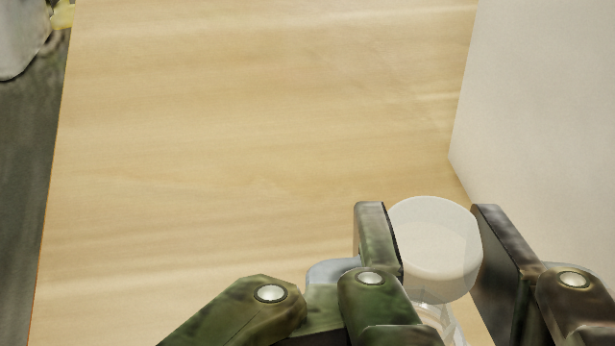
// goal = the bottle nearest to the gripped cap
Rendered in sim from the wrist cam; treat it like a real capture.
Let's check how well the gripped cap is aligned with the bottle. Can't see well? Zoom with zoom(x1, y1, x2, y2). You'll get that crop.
zoom(330, 126, 550, 346)
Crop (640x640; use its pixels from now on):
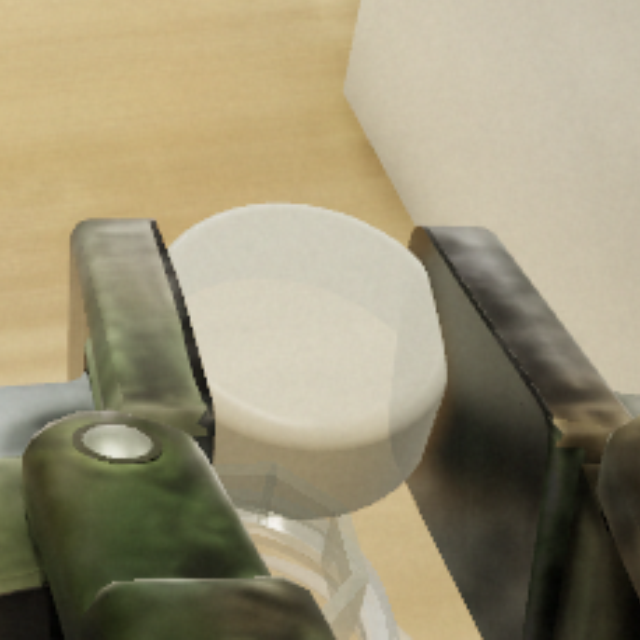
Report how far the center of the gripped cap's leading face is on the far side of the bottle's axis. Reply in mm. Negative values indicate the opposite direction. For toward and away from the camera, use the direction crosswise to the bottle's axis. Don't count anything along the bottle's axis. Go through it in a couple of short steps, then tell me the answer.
Leading end at (281, 393), bottle at (253, 547)
Gap along the axis ≈ 13.9 mm
Pushed straight on, it lands at (260, 497)
Its miss has a component of 50.3 px farther from the camera
Scale that way ≈ 8.81 px/mm
Offset = 50.3 / 8.81 = 5.7 mm
Answer: 5.7
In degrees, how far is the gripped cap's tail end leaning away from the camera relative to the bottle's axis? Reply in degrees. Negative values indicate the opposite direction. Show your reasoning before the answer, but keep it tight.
If it were straight, the gripped cap would be seen about 43° from end-on
It's seen about 38° from end-on
Its tail end leans 43 - 38 = 5° closer to the camera, so its leading end points farther from the camera
Answer: -5
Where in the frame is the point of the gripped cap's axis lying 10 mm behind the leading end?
(299, 319)
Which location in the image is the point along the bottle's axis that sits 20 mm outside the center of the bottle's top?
(284, 393)
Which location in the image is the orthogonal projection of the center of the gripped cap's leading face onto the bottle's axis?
(274, 442)
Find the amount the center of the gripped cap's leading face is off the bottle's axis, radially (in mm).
5.7 mm
